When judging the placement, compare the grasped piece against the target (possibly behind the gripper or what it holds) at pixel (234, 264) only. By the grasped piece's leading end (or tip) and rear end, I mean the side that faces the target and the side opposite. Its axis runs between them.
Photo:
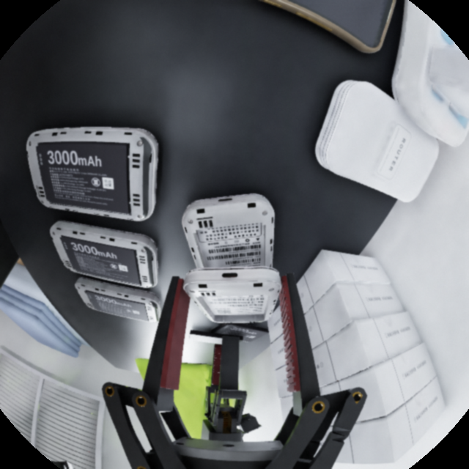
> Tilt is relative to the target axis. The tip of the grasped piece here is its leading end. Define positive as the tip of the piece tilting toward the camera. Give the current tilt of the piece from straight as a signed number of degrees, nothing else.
13

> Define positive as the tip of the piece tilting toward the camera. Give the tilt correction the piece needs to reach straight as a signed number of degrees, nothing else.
-13

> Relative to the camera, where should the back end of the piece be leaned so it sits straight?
Toward the camera

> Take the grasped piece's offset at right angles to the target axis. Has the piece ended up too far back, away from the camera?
Yes

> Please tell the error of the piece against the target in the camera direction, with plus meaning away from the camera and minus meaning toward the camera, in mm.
+23.4 mm

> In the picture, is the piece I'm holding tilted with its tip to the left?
No

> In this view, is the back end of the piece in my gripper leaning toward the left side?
Yes
